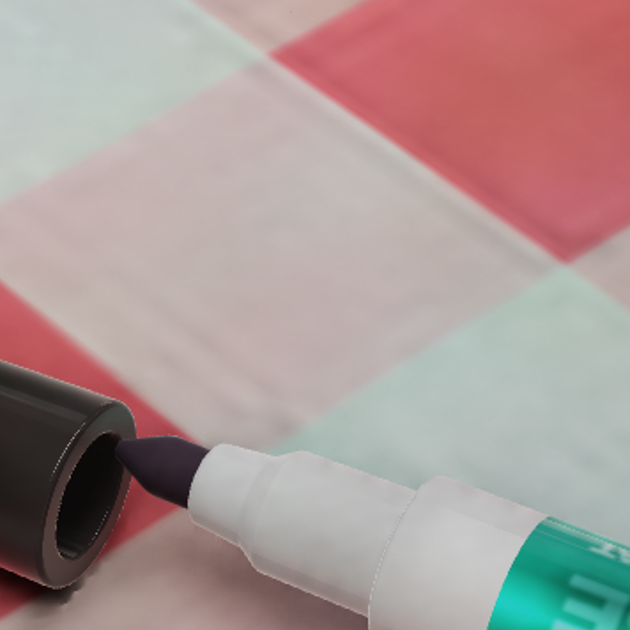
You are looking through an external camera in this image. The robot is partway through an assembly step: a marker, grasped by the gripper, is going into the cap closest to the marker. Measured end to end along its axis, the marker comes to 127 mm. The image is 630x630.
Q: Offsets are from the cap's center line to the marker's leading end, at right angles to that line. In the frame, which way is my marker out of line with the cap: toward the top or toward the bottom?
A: top
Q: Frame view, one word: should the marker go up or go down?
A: down
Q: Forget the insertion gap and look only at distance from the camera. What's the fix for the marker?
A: Move it away from the camera.
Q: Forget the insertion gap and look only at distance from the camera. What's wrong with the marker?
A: Too close to the camera.
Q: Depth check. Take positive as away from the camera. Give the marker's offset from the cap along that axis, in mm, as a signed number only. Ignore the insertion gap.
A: -3
